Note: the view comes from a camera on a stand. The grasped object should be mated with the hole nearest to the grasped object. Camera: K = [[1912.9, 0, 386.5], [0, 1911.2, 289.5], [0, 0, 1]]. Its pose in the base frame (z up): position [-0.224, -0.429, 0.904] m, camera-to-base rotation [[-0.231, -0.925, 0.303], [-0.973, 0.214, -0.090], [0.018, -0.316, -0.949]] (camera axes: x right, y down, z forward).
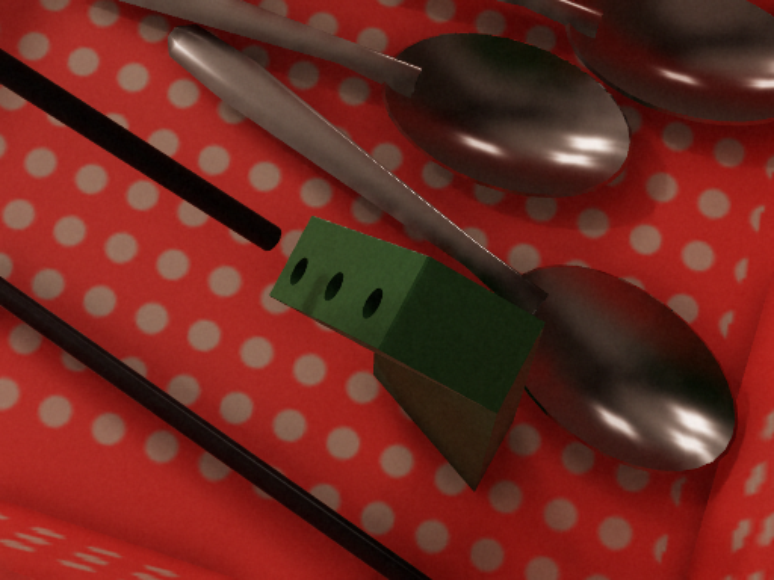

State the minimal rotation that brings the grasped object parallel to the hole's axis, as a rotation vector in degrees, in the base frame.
[-7, 4, 0]

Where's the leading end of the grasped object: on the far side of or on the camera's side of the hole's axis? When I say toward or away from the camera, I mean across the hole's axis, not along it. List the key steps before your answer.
Leading end at (272, 239), hole at (333, 286)
Gap along the axis ≈ 13.7 mm
Pushed straight in, it lands at (330, 271)
Its miss has a component of 10.5 px away from the camera
Scale that way ≈ 1.94 px/mm
Offset = 10.5 / 1.94 = 5.4 mm
So: far side

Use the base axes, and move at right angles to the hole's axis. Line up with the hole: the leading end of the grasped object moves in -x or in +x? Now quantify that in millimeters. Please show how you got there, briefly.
Move down in the image ≈ 2.3 mm, along [-0.70, 0.66, -0.28]
Move away from the camera ≈ -5.4 mm, along [0.54, 0.23, -0.81]
x: 2.3 × -0.7 + -5.4 × 0.54 = -4.5 mm
So: -x, 4.5 mm

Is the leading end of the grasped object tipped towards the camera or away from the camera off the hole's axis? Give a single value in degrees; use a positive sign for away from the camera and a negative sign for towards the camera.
8

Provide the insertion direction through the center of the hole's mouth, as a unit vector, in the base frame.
[-0.47, -0.72, -0.51]

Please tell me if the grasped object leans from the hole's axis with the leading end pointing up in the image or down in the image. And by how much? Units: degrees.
down, 3°

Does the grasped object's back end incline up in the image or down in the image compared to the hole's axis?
up

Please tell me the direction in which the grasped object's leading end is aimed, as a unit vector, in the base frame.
[-0.43, -0.64, -0.63]
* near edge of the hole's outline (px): (339, 289)
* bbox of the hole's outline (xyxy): [324, 272, 343, 301]
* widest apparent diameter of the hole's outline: 32 px
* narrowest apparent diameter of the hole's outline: 12 px
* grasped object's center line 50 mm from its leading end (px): (66, 108)
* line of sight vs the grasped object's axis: 62°
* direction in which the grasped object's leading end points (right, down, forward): [0.72, 0.46, 0.52]
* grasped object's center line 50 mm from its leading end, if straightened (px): (49, 115)
